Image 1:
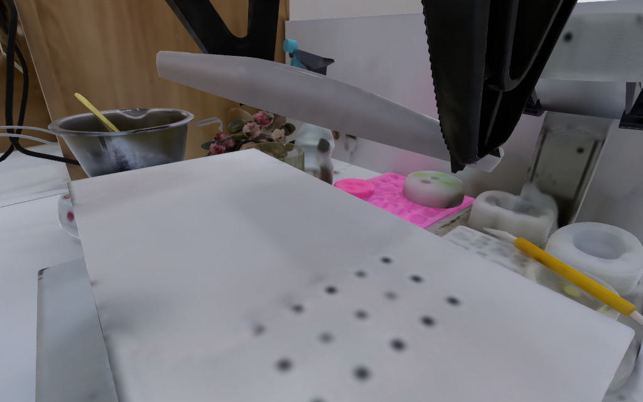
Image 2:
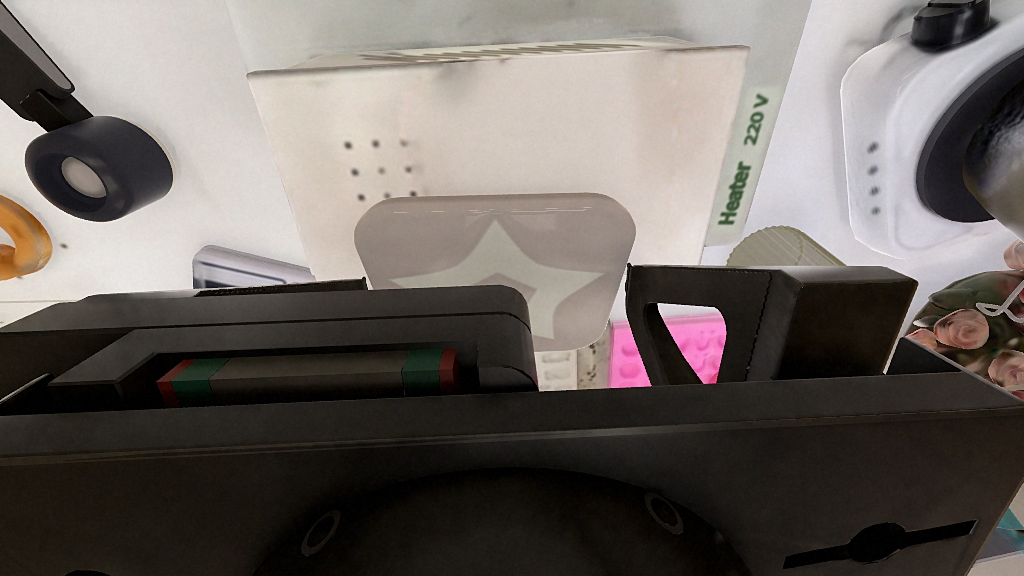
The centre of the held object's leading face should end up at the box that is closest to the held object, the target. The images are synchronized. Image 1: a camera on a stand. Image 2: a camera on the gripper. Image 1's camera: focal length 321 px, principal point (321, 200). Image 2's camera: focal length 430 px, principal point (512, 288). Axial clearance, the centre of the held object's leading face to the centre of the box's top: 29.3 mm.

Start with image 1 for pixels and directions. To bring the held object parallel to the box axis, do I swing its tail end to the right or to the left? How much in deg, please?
16° left
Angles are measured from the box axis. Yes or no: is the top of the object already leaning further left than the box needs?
no
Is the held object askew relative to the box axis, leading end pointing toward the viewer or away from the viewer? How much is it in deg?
9° toward
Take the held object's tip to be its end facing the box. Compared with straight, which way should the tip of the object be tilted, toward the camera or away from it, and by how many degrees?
Away from the camera, 9°
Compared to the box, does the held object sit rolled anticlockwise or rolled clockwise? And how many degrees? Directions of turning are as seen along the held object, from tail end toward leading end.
2° clockwise
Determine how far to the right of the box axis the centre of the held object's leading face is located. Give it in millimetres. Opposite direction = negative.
+19.6
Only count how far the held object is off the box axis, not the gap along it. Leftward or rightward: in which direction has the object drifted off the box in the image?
Rightward
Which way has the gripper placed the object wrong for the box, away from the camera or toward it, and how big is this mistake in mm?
Away from the camera, 7.3 mm.
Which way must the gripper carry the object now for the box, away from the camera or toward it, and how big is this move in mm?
Toward the camera, 7.3 mm.
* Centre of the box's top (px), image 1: (255, 230)
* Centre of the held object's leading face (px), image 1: (321, 123)
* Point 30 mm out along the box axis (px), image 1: (247, 127)
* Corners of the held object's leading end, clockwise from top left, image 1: (147, 73), (333, 125), (508, 177), (280, 116)
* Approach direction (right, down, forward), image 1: [-0.02, 0.90, 0.43]
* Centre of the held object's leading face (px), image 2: (497, 281)
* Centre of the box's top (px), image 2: (505, 187)
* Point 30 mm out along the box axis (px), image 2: (508, 224)
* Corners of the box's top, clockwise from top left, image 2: (240, 71), (755, 45), (699, 271), (319, 293)
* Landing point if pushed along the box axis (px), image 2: (496, 238)
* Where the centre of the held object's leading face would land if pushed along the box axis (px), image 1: (320, 216)
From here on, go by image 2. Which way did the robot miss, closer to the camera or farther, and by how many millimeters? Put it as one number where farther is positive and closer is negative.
+20.5 mm
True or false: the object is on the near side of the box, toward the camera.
False
